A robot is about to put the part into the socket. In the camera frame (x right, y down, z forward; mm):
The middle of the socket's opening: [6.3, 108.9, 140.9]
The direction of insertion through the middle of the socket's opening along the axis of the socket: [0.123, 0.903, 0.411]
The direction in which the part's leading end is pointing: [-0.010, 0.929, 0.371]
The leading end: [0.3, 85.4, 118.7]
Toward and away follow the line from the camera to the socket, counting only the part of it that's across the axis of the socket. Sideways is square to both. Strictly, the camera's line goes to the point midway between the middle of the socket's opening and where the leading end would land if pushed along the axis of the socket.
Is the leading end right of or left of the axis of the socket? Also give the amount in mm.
Left, 4.0 mm

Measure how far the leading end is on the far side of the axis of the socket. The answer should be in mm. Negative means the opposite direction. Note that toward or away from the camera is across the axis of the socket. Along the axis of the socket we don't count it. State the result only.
-9.8

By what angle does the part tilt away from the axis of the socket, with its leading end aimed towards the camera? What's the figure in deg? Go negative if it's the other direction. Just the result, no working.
1.3

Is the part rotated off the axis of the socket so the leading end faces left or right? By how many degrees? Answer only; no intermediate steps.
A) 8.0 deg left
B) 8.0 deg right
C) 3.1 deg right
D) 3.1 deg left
A
